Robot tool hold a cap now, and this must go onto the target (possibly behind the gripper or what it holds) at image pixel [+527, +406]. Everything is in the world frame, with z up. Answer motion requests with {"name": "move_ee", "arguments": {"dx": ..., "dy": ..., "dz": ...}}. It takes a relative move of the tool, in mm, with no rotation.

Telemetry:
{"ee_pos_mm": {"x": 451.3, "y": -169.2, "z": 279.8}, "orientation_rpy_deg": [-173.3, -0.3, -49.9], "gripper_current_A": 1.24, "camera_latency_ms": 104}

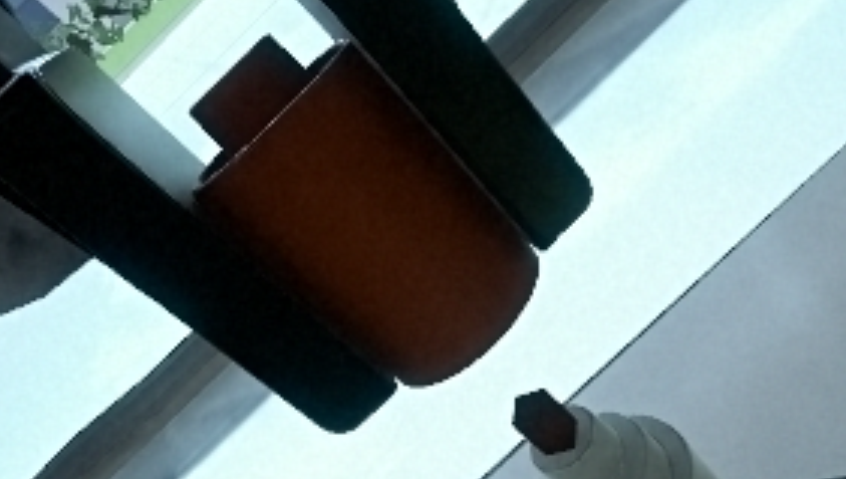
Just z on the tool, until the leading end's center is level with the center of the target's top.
{"name": "move_ee", "arguments": {"dx": 0.0, "dy": 0.0, "dz": -7.1}}
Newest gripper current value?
1.24 A
